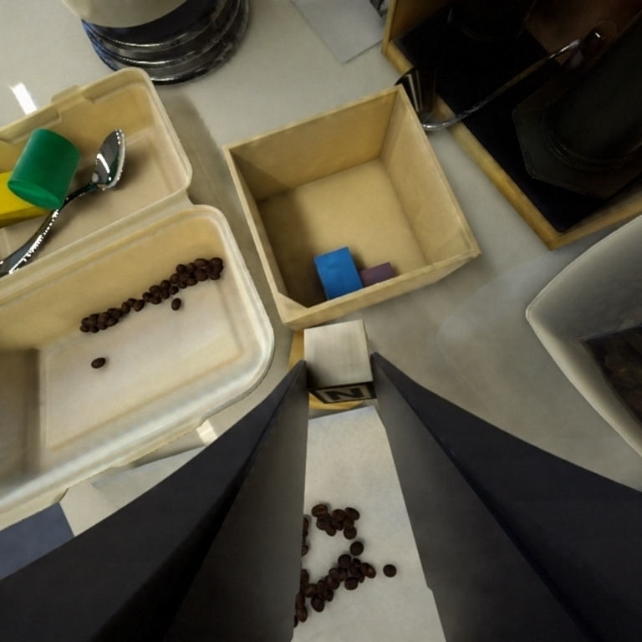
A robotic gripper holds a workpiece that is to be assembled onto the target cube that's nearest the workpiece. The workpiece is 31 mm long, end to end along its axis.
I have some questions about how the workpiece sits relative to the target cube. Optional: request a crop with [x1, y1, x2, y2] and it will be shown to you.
[290, 300, 430, 440]
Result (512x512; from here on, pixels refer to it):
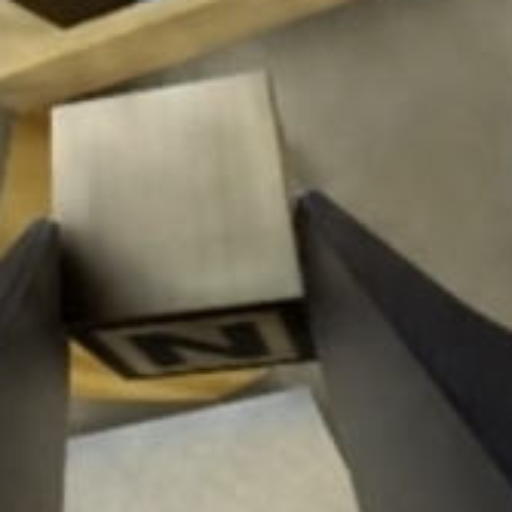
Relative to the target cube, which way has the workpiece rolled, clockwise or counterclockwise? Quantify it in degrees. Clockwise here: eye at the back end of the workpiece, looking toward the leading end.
Counterclockwise, 1 degree
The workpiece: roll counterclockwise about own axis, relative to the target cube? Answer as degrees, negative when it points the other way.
1
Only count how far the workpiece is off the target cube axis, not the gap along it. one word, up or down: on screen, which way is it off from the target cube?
up
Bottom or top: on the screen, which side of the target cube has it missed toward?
top
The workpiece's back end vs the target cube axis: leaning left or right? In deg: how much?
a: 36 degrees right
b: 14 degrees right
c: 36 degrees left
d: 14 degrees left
d
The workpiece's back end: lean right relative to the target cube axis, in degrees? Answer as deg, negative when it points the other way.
-14
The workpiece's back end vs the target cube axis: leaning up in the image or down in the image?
Up
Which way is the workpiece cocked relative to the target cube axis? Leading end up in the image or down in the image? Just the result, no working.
Down
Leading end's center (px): [212, 271]
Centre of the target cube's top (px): [209, 294]
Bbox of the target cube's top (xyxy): [123, 208, 296, 381]
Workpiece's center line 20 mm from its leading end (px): [185, 223]
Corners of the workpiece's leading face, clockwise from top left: [115, 195], [294, 167], [327, 361], [124, 383]
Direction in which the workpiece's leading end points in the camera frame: [0.27, 0.50, 0.82]
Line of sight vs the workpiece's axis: 20 degrees
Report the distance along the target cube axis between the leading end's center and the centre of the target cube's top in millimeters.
Unclear when looking along the axis: roughly 25 to 43 mm. A side view would help.
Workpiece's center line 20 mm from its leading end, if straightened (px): [225, 288]
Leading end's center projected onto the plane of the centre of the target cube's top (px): [197, 252]
